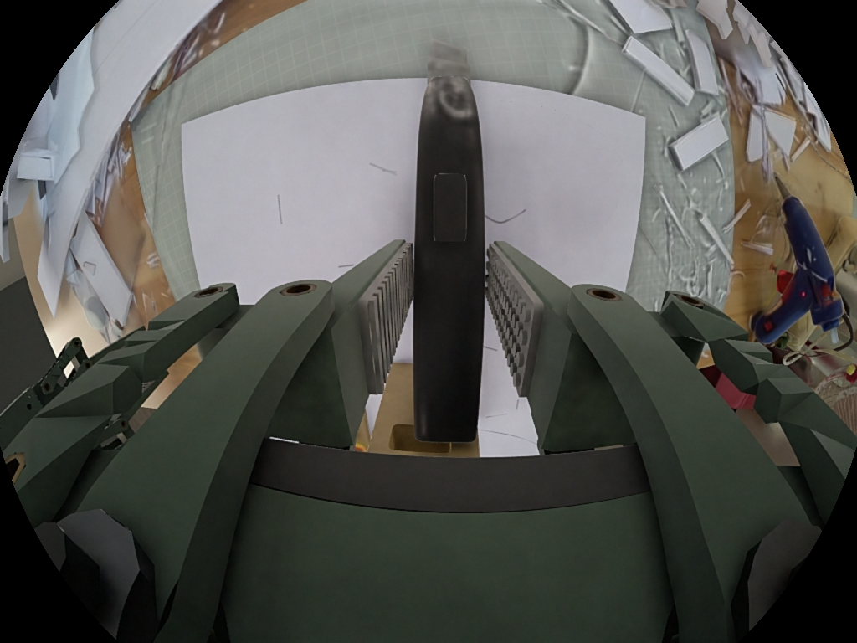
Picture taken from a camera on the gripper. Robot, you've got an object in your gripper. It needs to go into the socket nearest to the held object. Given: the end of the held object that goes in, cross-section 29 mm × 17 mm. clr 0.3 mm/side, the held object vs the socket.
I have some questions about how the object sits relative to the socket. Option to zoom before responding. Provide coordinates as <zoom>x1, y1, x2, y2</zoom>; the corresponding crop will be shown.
<zoom>270, 210, 550, 490</zoom>
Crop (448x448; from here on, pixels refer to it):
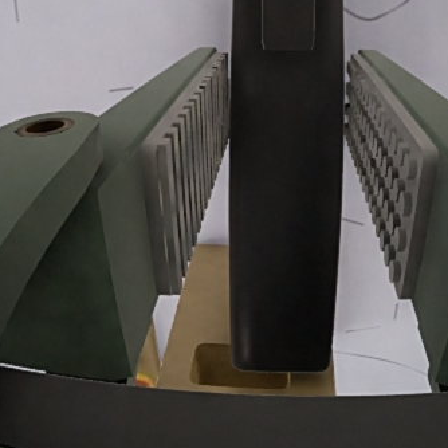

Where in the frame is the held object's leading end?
[280, 358]

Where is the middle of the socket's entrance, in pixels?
[241, 365]

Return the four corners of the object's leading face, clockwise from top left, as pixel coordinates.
[236, 341], [326, 343], [329, 374], [230, 372]

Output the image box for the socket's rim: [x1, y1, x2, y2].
[187, 342, 290, 389]

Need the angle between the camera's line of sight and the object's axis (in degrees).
55

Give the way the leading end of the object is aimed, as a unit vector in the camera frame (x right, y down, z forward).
[0.00, 0.97, 0.25]

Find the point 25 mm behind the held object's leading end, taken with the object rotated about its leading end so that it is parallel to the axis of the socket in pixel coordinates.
[284, 295]

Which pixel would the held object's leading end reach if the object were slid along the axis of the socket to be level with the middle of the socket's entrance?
[280, 363]

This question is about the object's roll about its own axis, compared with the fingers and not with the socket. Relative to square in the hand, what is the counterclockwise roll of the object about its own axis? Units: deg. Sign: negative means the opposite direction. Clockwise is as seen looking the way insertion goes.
0

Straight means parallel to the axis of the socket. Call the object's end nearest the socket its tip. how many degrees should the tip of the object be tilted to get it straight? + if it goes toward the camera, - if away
-12°

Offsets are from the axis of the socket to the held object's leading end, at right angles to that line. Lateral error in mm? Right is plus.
12 mm

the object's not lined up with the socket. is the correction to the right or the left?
to the left
